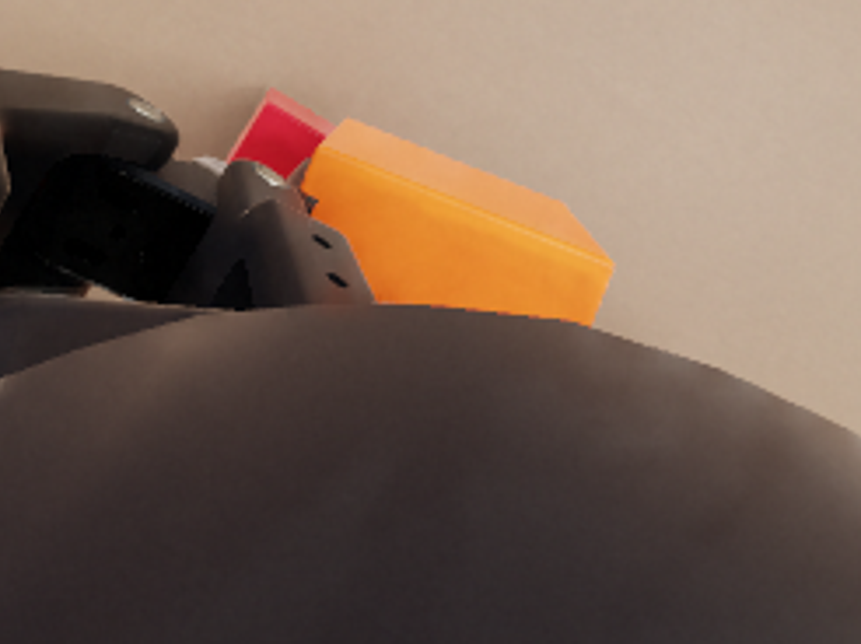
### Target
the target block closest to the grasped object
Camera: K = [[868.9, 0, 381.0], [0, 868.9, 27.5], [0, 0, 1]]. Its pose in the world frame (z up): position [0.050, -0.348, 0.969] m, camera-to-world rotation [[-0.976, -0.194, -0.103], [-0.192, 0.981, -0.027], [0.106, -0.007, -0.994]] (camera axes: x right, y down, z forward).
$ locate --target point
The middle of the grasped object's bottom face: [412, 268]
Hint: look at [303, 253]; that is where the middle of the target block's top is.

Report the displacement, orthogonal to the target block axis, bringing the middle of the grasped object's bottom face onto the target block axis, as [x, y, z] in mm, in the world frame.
[22.4, 2.6, 0.0]
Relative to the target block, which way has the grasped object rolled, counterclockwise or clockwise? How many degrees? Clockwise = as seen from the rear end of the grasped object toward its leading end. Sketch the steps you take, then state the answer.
Across its leading end, its midline runs from [303, 224] to [522, 313]
Matched to the target block, that would run from [312, 206] to [512, 332]
So it's rolled about 10° counterclockwise
Answer: Counterclockwise, 10°
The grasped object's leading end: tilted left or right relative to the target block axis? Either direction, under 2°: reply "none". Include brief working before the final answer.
Leading end at [412, 268]
20 mm back along its center line: [410, 296]
If it were straight, that would be at [427, 297]
The difference has a component of 16.4 px left
At about 5.31 px/mm, that's 16.4 / 5.31 = 3.1 mm
Its rear end leans asin(3.1 / 20) = 9° that way, so its leading end points right
Answer: Right
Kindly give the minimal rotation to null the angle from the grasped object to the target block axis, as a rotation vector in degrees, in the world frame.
[1, -9, 0]
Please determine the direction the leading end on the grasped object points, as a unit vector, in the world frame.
[-0.15, -0.02, -0.99]
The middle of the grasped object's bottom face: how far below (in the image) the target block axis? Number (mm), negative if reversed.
1.7
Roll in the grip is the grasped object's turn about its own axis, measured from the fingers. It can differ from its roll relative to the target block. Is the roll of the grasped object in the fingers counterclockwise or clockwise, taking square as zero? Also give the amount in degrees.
Counterclockwise, 11°
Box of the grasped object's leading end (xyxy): [261, 116, 565, 423]
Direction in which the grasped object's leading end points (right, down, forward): [0.05, 0.01, 1.00]
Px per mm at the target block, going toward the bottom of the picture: 4.6
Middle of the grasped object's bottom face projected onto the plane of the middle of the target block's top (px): [406, 258]
